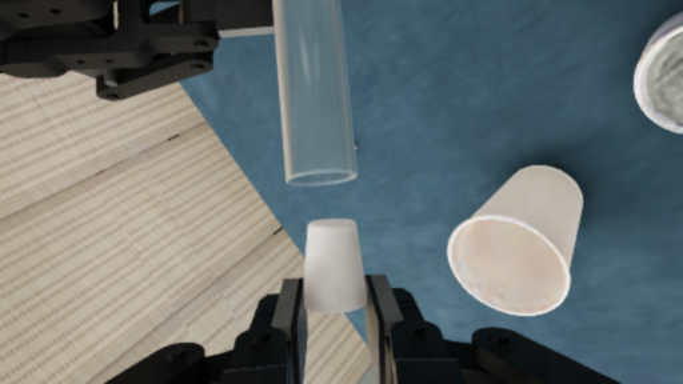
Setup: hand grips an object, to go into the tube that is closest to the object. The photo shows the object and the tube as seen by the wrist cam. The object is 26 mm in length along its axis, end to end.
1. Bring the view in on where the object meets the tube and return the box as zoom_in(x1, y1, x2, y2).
zoom_in(250, 160, 470, 380)
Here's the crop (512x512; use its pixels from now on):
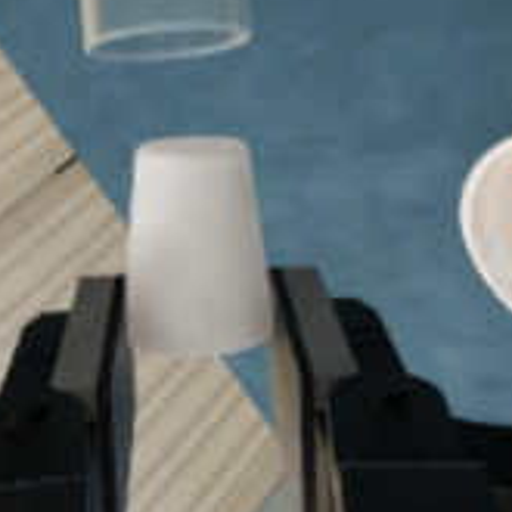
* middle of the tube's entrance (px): [168, 46]
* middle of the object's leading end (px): [191, 143]
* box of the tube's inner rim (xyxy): [94, 31, 242, 60]
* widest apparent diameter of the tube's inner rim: 149 px
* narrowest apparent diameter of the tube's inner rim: 26 px
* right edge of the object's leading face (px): [248, 141]
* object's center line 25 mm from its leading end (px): [198, 325]
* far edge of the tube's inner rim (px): [170, 58]
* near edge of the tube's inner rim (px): [167, 32]
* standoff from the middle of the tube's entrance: 11 mm
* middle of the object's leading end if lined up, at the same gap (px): [176, 136]

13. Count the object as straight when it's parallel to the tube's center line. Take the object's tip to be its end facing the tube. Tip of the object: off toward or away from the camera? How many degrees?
Toward, 13°

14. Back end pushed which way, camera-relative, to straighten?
Toward the camera.

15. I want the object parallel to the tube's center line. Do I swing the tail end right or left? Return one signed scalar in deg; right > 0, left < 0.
3

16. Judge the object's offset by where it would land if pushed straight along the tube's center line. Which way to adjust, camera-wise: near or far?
Near.

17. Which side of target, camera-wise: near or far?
Far.
